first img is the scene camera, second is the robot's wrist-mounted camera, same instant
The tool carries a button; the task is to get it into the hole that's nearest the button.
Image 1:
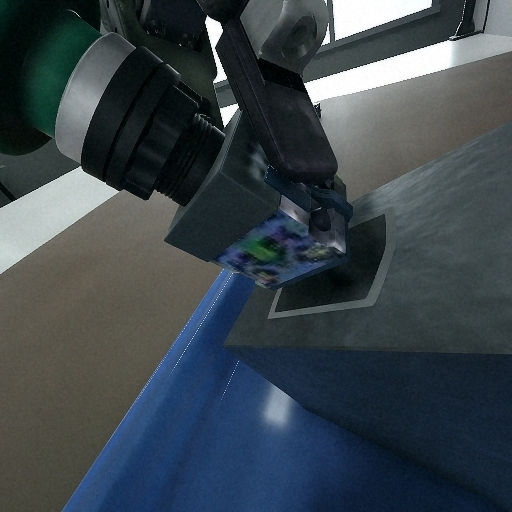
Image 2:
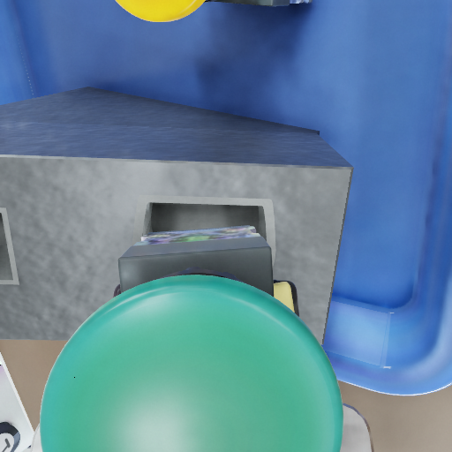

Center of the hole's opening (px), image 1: (326, 265)
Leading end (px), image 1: (308, 240)
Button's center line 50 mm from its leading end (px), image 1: (160, 143)
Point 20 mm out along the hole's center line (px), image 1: (286, 224)
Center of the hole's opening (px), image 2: (204, 252)
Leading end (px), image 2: (202, 274)
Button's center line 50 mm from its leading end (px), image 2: (198, 343)
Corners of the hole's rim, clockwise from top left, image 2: (139, 202), (271, 206), (262, 298), (142, 295)
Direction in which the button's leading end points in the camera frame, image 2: [-0.04, -0.14, 0.99]
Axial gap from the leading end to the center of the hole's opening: 10.5 mm
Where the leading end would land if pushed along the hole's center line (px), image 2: (203, 258)
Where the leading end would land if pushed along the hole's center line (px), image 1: (328, 261)

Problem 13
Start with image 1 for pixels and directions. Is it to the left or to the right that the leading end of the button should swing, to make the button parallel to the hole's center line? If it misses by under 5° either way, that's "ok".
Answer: Left

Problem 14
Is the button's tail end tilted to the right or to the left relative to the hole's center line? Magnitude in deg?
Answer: Left, 11°

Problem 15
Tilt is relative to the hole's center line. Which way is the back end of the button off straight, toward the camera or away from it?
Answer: Toward the camera, by 12°.

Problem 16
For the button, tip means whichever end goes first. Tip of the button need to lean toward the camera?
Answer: Yes

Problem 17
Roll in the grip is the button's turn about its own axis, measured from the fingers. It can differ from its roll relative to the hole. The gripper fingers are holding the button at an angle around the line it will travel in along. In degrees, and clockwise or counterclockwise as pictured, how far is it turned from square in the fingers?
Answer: 4 degrees, counterclockwise

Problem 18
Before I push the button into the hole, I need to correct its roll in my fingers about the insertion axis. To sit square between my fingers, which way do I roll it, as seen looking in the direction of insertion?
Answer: Clockwise

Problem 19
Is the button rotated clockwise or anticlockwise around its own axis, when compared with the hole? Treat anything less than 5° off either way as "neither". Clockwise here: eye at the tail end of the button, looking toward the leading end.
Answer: Anticlockwise

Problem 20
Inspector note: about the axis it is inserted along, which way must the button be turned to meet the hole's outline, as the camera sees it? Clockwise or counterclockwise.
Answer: clockwise

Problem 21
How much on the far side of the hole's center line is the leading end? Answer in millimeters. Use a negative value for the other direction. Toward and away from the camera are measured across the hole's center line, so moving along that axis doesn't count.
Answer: 1.3
